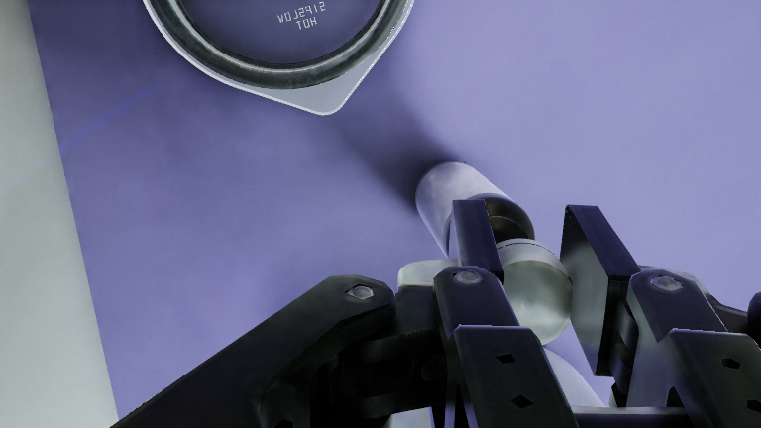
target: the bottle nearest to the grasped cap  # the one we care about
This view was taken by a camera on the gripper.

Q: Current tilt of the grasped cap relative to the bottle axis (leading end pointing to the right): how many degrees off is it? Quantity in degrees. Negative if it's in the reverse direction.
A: 6
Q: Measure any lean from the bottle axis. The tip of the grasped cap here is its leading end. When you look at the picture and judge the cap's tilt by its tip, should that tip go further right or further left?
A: The tip should go further left.
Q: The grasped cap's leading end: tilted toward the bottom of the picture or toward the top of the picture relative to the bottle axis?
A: Up
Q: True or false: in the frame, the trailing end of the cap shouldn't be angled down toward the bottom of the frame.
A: True
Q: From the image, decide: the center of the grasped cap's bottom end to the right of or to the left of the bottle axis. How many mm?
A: 0.8 mm right
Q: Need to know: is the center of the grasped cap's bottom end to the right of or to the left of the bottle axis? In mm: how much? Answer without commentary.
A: 0.8 mm right
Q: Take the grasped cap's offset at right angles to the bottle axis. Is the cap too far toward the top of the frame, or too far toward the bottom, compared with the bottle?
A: Too far toward the bottom
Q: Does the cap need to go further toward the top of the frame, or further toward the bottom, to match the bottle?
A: Further toward the top
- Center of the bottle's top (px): (499, 251)
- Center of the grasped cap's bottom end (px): (517, 281)
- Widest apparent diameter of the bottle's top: 64 px
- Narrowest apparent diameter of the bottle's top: 59 px
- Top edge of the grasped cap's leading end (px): (520, 237)
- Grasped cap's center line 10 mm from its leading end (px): (525, 298)
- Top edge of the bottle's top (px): (500, 220)
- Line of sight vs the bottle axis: 21 degrees
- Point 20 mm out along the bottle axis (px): (521, 276)
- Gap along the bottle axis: 14.7 mm
